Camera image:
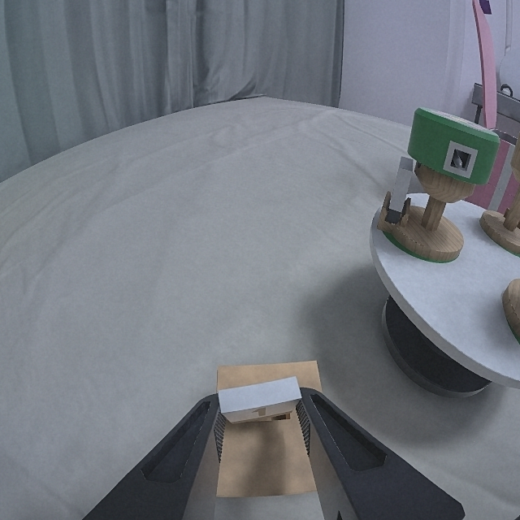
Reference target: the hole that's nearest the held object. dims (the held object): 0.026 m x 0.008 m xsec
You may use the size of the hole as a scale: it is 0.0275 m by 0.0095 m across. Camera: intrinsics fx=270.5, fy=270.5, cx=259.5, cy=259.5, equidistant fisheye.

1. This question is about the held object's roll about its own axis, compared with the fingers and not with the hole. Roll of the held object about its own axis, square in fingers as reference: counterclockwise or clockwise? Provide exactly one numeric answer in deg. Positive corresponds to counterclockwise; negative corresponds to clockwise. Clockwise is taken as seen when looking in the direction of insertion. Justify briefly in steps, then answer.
Across its leading end, its midline runs from [231, 415] to [289, 405]
Square in the fingers, that would run from [230, 412] to [289, 408]
So it's rolled about 8° counterclockwise
=> 8

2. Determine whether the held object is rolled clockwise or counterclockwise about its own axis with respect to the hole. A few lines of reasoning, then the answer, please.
Across its leading end, its midline runs from [231, 415] to [289, 405]
Matched to the hole, that would run from [230, 411] to [289, 408]
So it's rolled about 8° counterclockwise
=> Counterclockwise

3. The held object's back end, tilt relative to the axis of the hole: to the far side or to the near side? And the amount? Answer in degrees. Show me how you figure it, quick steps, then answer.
If it were straight, the held object would be seen about 18° from end-on
It's seen about 9° from end-on
Its back end leans 18 - 9 = 9° to the near side, so its leading end points to the far side
=> Near side, 9°

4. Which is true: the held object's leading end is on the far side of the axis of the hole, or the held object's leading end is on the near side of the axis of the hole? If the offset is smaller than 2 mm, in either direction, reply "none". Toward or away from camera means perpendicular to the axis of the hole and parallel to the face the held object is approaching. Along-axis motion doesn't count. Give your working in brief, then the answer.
Leading end at [260, 410], hole at [259, 411]
Gap along the axis ≈ 5.8 mm
Pushed straight in, it lands at [260, 414]
Its miss has a component of 3.0 px to the near side
Scale that way ≈ 2.0 px/mm
Offset = 3.0 / 2.0 = 1.5 mm
=> none

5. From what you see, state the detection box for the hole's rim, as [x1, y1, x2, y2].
[229, 400, 290, 421]

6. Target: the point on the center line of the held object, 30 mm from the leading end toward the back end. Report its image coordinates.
[259, 398]

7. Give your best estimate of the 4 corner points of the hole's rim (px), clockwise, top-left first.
[229, 403], [288, 400], [290, 419], [229, 421]

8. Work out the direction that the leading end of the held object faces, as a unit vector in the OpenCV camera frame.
[0.01, 0.65, 0.76]

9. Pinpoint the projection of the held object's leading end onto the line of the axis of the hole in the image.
[259, 407]
